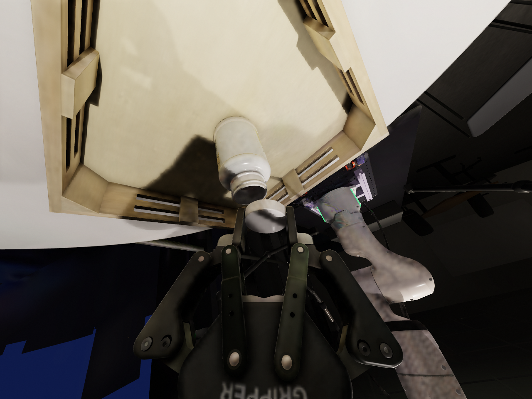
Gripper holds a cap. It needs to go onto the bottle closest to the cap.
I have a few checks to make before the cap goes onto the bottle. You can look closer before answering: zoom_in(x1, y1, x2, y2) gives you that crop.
zoom_in(200, 150, 300, 250)
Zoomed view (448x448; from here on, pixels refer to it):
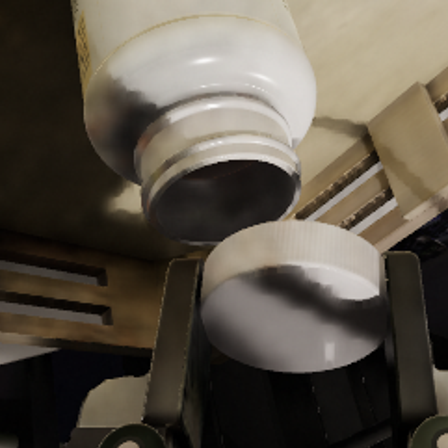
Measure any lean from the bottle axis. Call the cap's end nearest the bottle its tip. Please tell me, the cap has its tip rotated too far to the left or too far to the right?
Too far to the right.
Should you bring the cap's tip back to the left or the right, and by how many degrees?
The left, 14.1°
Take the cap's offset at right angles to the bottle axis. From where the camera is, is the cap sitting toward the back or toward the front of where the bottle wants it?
back
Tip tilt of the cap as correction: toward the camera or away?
As correction, the tip should be tilted 11.5° toward the camera.
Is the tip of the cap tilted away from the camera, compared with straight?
Yes
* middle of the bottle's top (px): (226, 204)
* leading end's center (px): (295, 282)
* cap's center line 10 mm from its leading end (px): (295, 320)
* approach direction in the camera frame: [-0.25, -0.82, 0.52]
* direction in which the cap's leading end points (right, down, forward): [0.02, -0.74, 0.67]
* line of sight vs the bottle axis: 56.1 degrees
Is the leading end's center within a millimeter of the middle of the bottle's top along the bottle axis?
no
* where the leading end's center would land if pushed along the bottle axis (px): (274, 205)
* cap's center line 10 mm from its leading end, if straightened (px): (307, 323)
